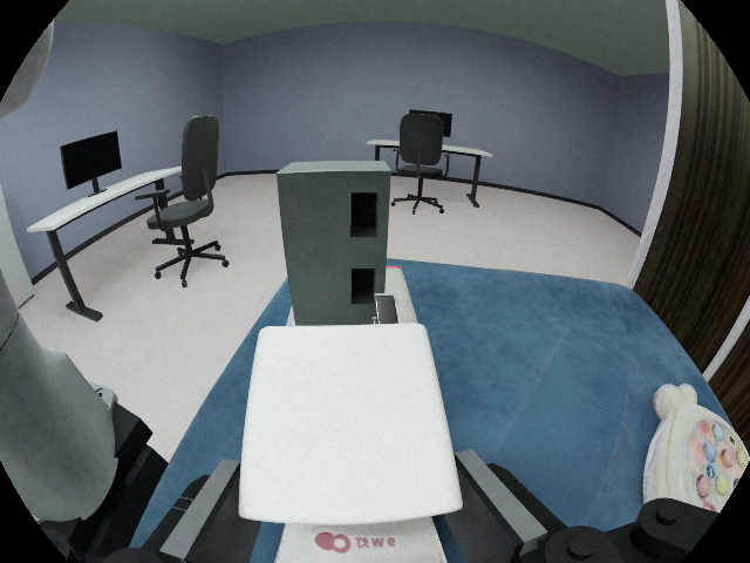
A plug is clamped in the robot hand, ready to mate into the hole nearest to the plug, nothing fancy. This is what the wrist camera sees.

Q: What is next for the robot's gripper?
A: Tilt the plug's rear end 14 deg to the near side, pivoting on its leading end. Shift the plug 6.9 mm left and 8.1 mm to the far side. Then guide it straight in.

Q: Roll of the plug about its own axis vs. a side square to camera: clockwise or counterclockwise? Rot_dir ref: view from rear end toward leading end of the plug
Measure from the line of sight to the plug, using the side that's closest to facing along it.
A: clockwise
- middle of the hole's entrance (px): [363, 287]
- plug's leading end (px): [382, 306]
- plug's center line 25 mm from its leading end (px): [390, 368]
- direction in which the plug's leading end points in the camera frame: [-0.09, -0.71, 0.70]
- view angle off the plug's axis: 50 deg
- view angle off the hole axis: 33 deg
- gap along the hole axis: 26.1 mm
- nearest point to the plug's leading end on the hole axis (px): [364, 324]
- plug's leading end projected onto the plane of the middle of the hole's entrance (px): [377, 270]
